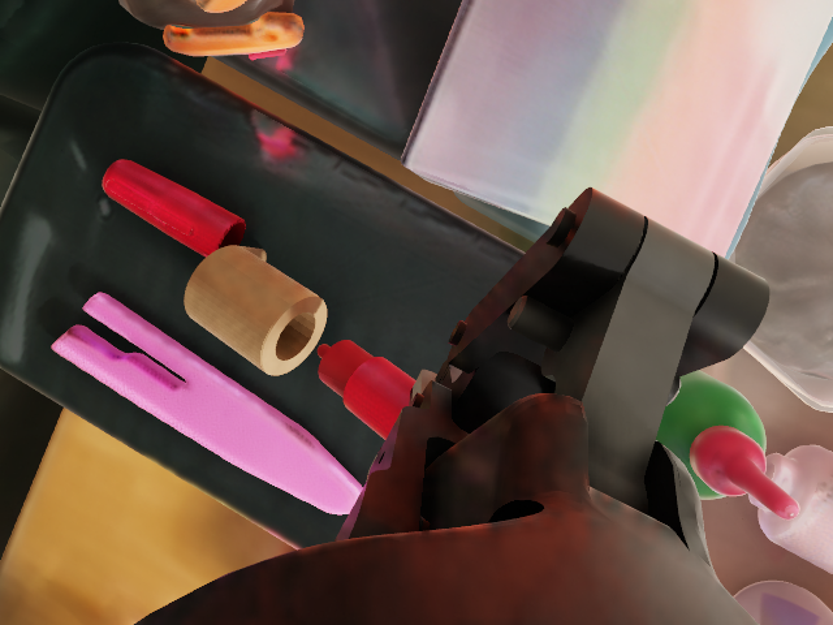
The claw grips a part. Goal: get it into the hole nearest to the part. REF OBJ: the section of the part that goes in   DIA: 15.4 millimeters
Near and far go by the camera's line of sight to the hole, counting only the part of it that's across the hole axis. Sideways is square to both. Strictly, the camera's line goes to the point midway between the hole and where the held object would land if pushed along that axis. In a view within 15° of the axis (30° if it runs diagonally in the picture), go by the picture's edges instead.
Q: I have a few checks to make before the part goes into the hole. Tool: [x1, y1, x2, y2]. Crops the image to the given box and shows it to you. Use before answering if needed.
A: [240, 220, 500, 480]
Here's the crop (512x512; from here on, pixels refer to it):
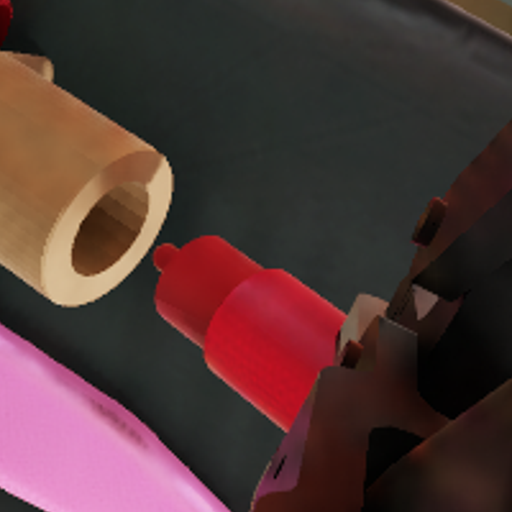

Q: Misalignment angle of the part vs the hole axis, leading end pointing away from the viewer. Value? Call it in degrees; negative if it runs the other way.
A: 11

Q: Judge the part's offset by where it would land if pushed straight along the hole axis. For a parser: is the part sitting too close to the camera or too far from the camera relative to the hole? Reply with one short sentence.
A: It is too close to the camera.

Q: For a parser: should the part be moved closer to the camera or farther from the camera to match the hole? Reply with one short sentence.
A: It should be moved farther from the camera.

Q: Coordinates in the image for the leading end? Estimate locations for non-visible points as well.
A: (157, 251)

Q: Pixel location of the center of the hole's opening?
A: (111, 229)

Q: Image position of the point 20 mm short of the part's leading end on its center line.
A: (239, 314)

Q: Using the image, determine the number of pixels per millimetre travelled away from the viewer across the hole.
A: 3.0

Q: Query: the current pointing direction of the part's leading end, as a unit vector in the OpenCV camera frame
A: [-0.70, -0.45, 0.55]

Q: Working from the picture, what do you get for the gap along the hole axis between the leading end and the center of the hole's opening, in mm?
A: 12

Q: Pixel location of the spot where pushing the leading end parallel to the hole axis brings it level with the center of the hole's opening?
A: (105, 215)

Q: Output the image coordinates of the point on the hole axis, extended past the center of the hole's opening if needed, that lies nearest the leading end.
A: (162, 264)
